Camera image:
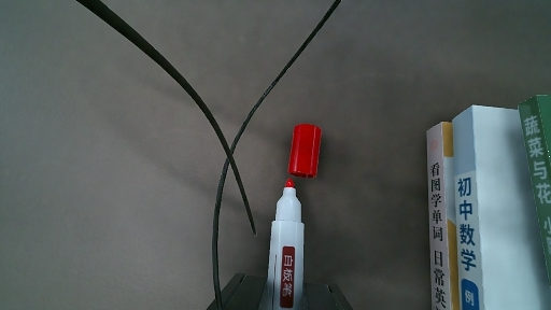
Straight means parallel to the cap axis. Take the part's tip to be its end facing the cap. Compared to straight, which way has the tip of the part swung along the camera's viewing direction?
Away from the camera
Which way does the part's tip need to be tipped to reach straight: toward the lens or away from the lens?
Toward the lens, by 11°.
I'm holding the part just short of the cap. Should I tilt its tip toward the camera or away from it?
Toward the camera.
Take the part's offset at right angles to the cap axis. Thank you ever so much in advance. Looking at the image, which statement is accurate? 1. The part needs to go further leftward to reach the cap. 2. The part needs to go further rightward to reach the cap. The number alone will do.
2
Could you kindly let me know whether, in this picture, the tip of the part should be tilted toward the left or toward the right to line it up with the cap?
The tip should be tilted toward the right.
